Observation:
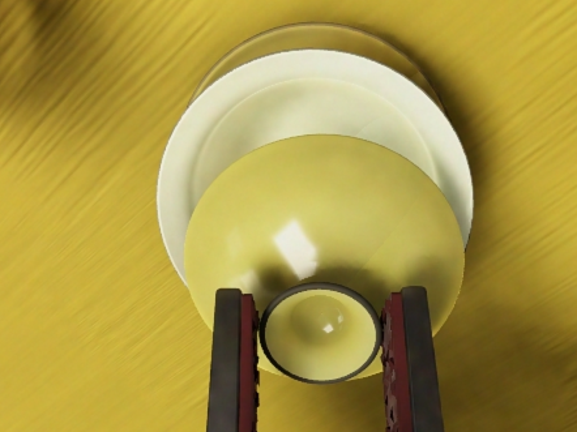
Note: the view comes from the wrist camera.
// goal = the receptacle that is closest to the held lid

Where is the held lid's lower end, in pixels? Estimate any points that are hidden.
(323, 270)
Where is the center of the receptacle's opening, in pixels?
(313, 218)
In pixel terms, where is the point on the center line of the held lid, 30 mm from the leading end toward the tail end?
(320, 334)
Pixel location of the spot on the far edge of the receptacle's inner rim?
(302, 346)
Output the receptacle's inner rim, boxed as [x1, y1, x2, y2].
[163, 55, 467, 345]
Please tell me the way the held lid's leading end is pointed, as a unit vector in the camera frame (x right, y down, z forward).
[0.03, -0.51, 0.86]
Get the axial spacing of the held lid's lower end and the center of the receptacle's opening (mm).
14.5 mm
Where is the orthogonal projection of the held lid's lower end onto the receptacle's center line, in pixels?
(311, 237)
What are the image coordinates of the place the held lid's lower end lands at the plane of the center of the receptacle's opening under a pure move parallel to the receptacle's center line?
(324, 249)
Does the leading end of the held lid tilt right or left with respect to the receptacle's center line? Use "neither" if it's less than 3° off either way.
neither
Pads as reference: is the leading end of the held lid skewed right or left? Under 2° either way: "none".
Right
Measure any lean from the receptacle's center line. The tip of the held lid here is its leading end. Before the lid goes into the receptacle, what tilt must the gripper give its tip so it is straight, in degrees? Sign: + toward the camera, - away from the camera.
-3.3°
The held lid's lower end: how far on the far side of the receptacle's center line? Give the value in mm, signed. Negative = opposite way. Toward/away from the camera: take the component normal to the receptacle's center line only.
9.3
